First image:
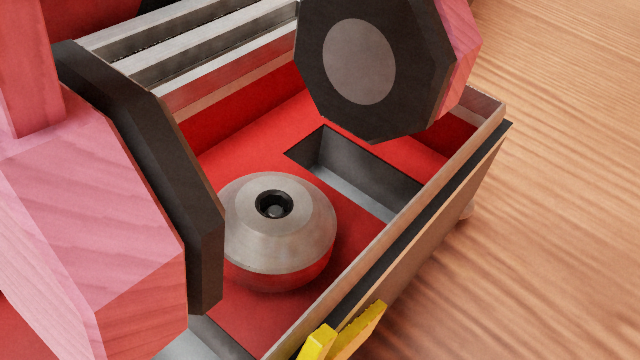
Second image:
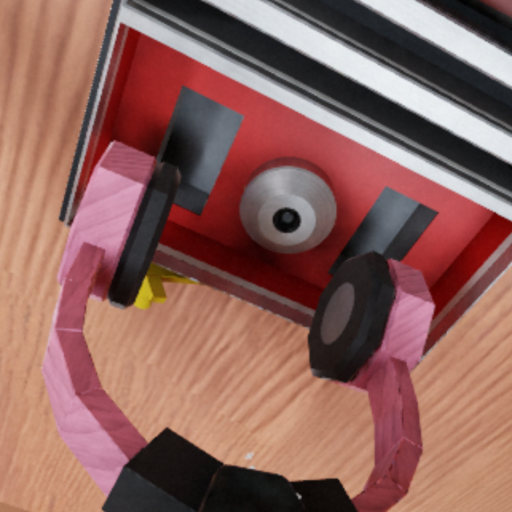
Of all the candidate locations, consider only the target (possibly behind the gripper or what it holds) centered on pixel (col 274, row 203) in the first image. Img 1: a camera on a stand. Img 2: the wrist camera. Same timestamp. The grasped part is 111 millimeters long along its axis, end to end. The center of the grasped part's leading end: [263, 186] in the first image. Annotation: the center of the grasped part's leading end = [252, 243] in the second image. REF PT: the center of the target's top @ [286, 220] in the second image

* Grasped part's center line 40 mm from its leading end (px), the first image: [279, 28]
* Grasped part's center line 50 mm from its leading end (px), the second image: [247, 337]
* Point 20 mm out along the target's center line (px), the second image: [283, 247]
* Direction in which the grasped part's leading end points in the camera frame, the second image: [0.02, -0.61, 0.79]
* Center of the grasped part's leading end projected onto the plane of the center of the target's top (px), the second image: [257, 218]
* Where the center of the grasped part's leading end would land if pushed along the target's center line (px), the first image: [260, 233]

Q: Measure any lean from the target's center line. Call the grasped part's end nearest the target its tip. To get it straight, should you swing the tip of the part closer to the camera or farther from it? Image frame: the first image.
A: farther

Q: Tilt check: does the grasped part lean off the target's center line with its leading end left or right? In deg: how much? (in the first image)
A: Left, 2°

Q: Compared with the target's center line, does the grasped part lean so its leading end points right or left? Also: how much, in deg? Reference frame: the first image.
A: Left, 2°

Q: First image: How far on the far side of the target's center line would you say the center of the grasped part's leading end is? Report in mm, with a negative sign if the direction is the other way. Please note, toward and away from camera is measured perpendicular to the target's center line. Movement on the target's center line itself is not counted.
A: -10.8

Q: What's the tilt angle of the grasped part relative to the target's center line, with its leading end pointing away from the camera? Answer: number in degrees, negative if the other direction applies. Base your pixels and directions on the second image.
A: 0

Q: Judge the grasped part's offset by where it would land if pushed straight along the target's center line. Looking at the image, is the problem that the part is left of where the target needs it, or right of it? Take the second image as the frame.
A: It's left of it.

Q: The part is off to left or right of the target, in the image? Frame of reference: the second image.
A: Left
